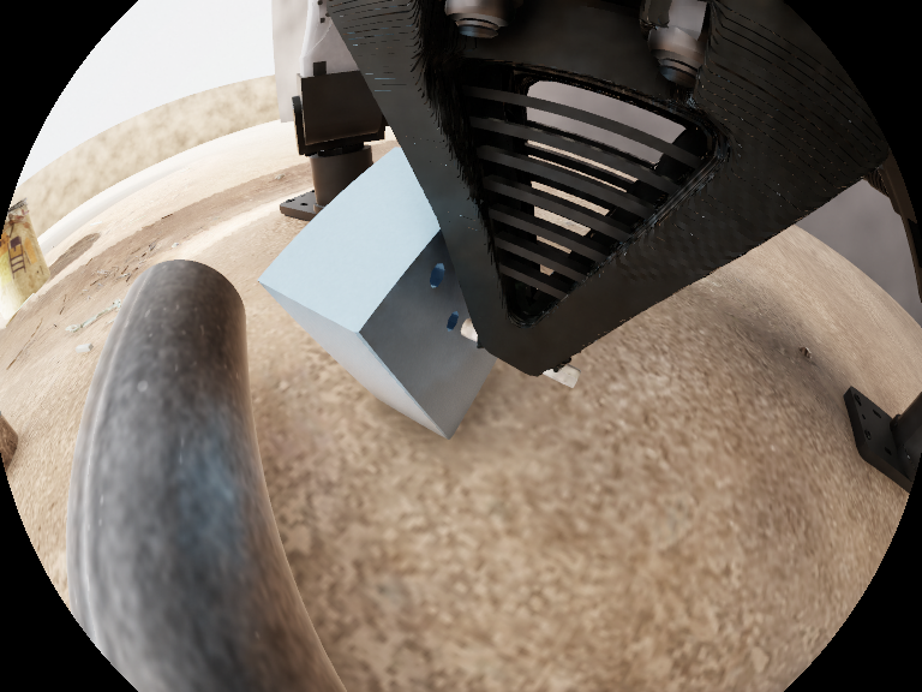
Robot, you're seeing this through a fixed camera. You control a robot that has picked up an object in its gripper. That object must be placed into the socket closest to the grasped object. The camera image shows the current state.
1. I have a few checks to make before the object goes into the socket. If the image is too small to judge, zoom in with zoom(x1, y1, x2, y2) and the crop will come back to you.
zoom(400, 260, 530, 390)
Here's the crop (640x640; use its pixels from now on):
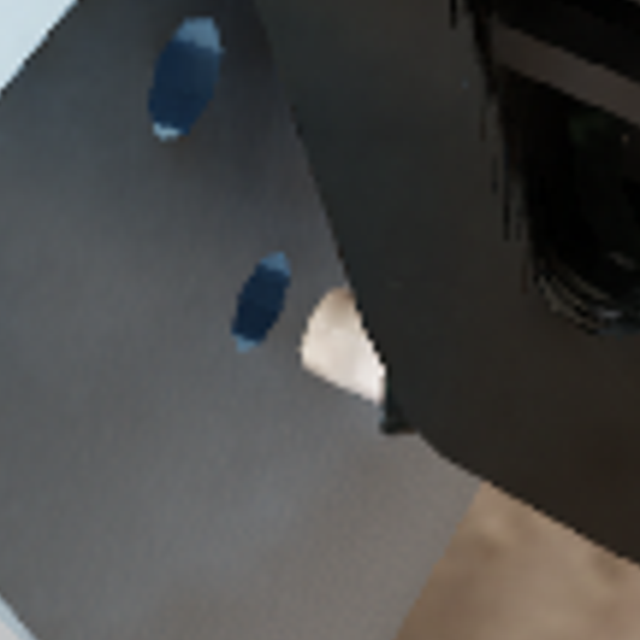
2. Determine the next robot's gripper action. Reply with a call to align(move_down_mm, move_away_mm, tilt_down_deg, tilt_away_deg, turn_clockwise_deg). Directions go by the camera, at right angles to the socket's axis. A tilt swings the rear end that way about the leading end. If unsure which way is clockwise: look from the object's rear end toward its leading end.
align(0.0, -0.3, -3, -4, 0)
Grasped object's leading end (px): (320, 324)
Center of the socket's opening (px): (261, 302)
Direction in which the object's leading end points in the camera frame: [-0.86, -0.42, 0.30]
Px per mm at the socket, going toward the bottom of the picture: 19.8
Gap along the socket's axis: 3.3 mm
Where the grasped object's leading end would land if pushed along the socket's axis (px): (264, 302)
